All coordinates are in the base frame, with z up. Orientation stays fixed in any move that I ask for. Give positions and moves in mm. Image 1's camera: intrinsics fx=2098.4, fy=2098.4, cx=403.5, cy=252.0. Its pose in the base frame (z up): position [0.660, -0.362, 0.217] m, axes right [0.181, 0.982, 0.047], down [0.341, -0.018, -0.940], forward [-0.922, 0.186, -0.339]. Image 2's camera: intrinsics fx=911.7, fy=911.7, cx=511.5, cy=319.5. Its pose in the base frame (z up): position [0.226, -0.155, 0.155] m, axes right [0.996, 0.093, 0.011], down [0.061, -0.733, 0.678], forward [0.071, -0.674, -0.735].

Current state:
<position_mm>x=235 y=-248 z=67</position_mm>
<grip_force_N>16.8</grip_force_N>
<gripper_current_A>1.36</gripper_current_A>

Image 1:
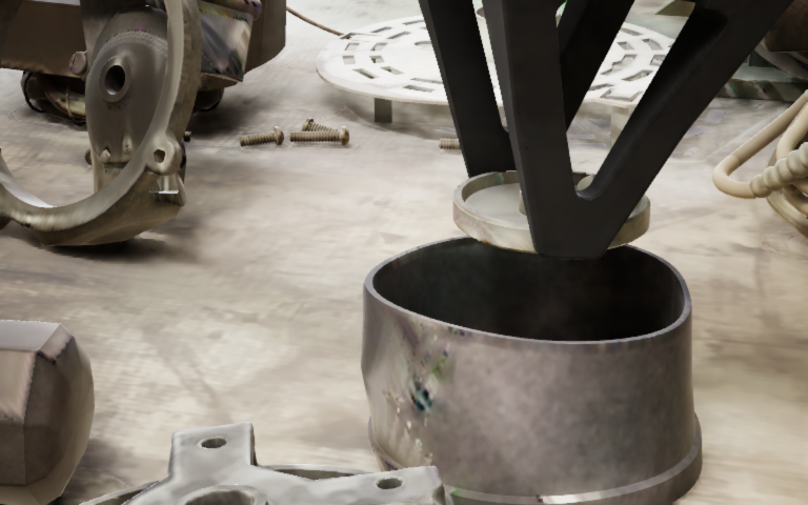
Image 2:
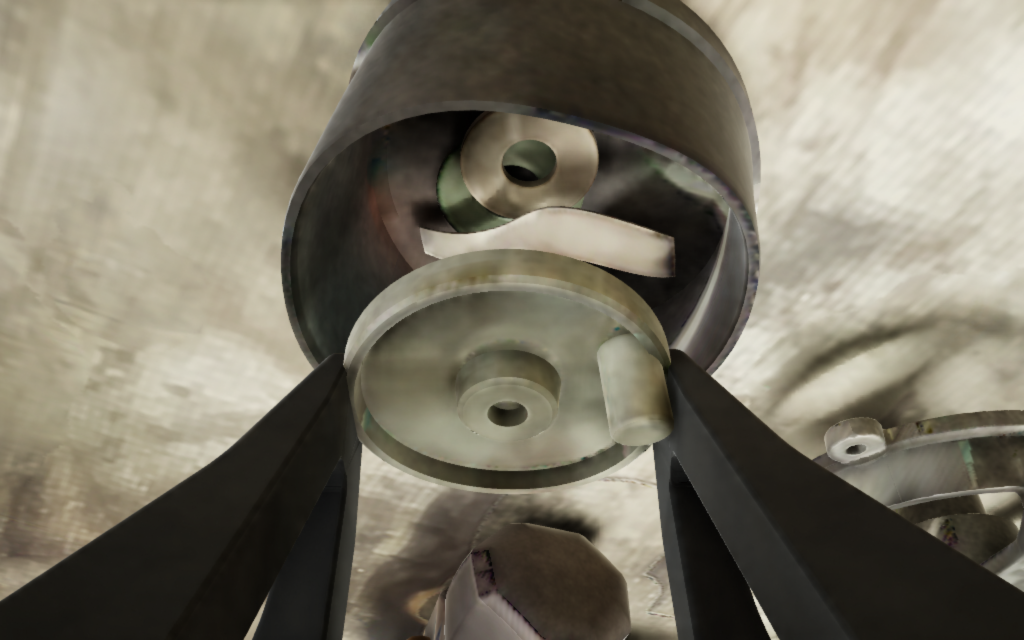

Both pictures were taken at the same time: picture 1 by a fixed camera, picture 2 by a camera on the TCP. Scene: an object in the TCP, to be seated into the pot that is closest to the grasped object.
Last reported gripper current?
1.36 A
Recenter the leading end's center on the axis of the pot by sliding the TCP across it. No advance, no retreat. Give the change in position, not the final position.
x=1 y=-3 z=0
